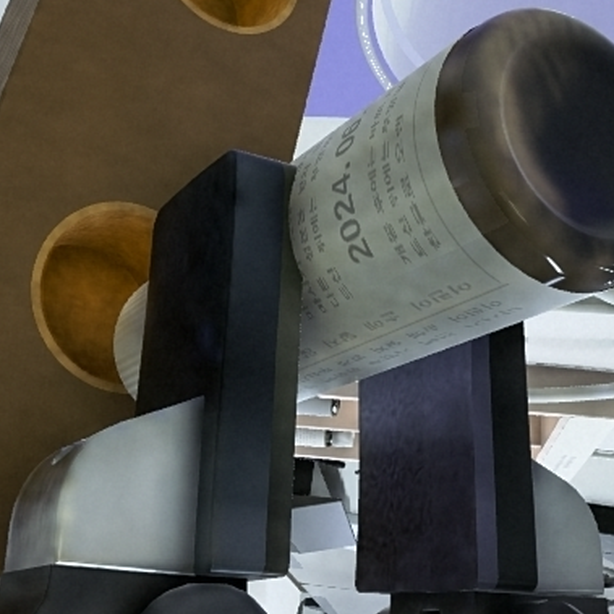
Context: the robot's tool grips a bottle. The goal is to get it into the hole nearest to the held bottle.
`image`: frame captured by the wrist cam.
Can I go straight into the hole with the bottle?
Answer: No. Swing the bottle's tail end 3° down in the image, pivoting on its leading end. Shift the bottle 10.1 mm up in the image and 2.4 mm towards the camera. Then push it straight in.
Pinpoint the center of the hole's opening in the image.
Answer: (127, 295)
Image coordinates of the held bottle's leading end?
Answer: (184, 349)
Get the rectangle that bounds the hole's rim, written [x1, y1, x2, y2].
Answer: [40, 210, 207, 384]
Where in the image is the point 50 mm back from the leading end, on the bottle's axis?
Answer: (388, 239)
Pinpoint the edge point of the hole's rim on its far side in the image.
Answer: (198, 264)
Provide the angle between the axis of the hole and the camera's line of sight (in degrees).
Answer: 27°
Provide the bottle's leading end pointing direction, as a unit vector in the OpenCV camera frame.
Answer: [-0.52, 0.33, 0.79]
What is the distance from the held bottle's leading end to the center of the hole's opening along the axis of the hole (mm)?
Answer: 4.2 mm
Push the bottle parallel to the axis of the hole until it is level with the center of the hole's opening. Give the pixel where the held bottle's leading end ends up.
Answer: (171, 354)
